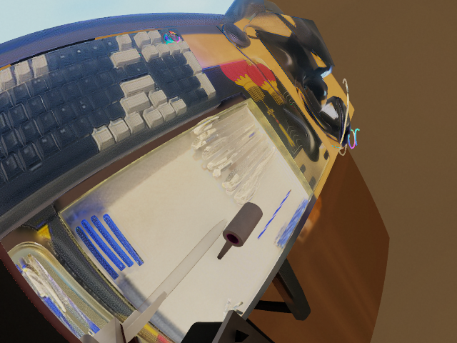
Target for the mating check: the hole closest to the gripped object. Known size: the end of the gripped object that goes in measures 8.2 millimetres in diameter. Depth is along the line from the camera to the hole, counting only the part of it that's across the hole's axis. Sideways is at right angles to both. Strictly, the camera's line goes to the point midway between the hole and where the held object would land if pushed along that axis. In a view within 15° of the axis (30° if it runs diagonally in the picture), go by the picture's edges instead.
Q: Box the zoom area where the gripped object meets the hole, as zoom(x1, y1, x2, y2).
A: zoom(170, 160, 270, 260)
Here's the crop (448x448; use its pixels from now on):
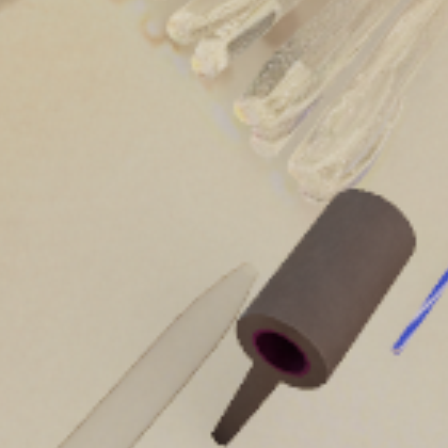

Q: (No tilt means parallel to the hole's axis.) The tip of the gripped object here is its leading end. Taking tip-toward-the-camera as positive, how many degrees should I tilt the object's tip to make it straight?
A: 4 degrees

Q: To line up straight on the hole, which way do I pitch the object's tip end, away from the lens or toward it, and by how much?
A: Toward the lens, 4°

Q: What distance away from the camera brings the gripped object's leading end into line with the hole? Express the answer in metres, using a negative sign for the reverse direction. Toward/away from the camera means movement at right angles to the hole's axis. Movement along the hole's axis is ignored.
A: 0.0211

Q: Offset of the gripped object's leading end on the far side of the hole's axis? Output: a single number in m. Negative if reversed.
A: -0.0211
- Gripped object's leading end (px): (250, 269)
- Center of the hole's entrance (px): (280, 352)
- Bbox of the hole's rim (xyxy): [256, 332, 305, 373]
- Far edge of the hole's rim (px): (271, 363)
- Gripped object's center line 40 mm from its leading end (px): (121, 417)
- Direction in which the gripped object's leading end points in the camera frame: [0.51, -0.47, 0.72]
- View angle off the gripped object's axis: 53°
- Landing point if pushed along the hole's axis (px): (255, 262)
